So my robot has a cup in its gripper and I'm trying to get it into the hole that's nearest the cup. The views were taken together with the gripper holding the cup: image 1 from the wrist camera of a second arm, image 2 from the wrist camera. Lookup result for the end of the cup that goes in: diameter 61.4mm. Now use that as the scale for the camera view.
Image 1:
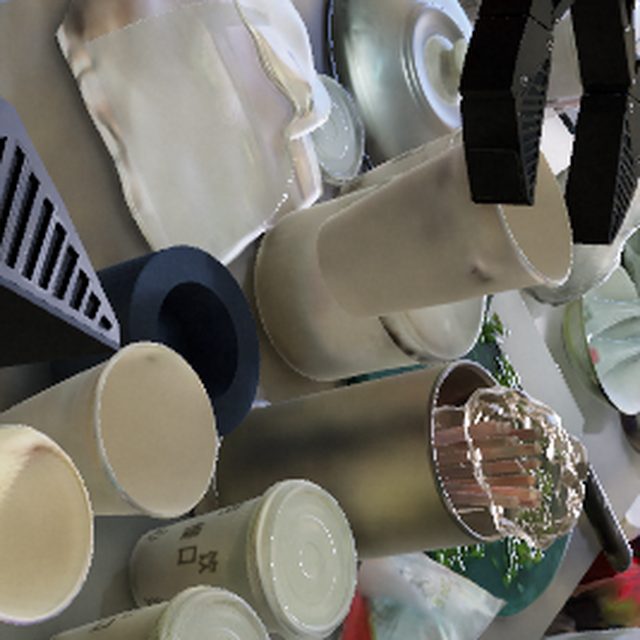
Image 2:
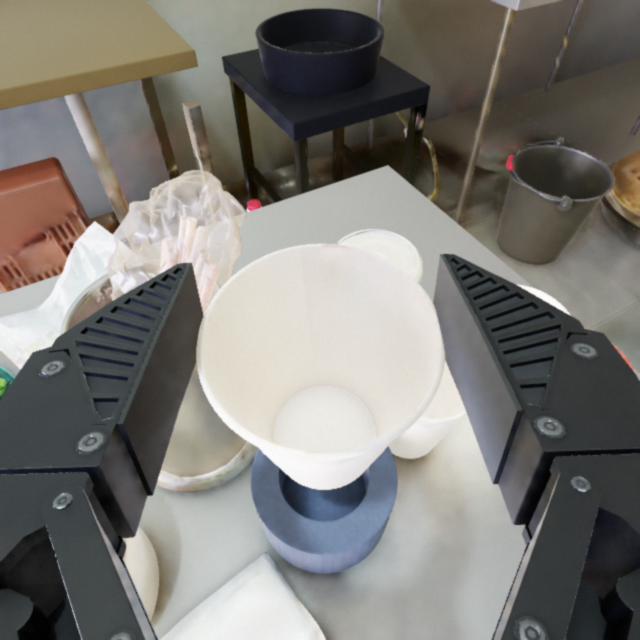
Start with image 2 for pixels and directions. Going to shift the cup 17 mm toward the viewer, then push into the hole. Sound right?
No. That move goes the wrong way. Swing the cup's rear end 6 degrees away from the viewer, pivoting on its leading end. Shift the cup 17 mm away from the viewer. Then push it straight in.
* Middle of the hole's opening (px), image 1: (199, 341)
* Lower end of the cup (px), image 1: (349, 268)
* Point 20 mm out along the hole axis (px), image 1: (228, 333)
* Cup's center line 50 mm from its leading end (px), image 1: (437, 234)
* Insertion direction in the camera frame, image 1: [-0.88, 0.11, 0.45]
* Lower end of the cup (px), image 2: (324, 436)
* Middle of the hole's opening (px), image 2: (324, 473)
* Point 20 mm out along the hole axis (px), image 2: (323, 462)
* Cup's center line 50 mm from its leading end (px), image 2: (322, 396)
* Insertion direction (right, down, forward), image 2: [0.01, 0.64, 0.77]
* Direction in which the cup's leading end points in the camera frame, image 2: [0.02, 0.55, 0.84]
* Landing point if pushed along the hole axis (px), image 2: (324, 498)
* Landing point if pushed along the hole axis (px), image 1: (197, 308)
